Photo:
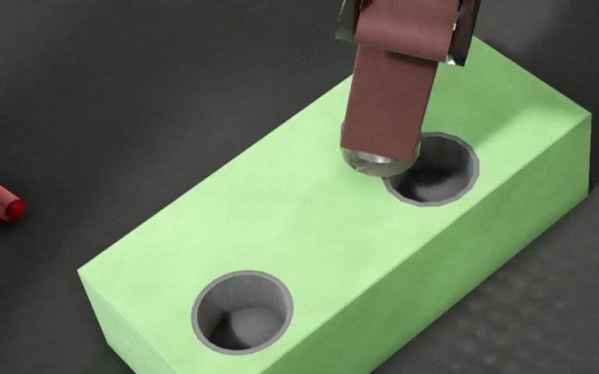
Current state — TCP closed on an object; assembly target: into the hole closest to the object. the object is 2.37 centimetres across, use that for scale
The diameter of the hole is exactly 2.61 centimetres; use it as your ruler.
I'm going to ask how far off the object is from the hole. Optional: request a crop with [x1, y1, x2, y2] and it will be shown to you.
[230, 0, 530, 300]
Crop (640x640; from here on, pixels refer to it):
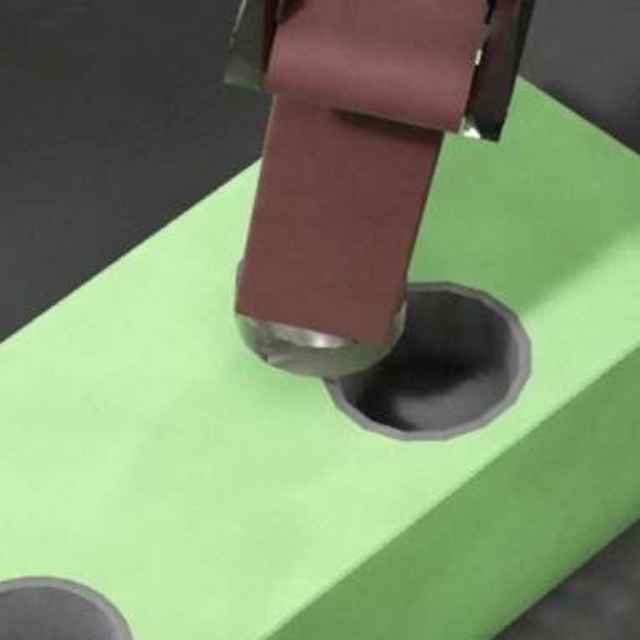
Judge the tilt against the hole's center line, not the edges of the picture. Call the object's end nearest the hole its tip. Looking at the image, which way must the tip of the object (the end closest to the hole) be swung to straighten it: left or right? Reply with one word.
right
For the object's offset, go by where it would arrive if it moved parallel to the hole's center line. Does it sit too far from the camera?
Yes.
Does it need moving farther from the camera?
No.
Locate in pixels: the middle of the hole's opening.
(426, 359)
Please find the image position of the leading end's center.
(319, 313)
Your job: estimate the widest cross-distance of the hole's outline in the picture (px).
188 px
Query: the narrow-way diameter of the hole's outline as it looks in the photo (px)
140 px
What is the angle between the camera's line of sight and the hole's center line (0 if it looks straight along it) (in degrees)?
41°
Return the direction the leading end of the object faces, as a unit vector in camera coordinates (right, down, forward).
[0.00, 0.65, 0.76]
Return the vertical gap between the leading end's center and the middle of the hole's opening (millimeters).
10.8 mm
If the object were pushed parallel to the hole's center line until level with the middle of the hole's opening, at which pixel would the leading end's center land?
(325, 363)
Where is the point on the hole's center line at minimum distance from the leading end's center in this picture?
(421, 309)
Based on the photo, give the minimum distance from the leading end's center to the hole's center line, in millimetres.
14.3 mm
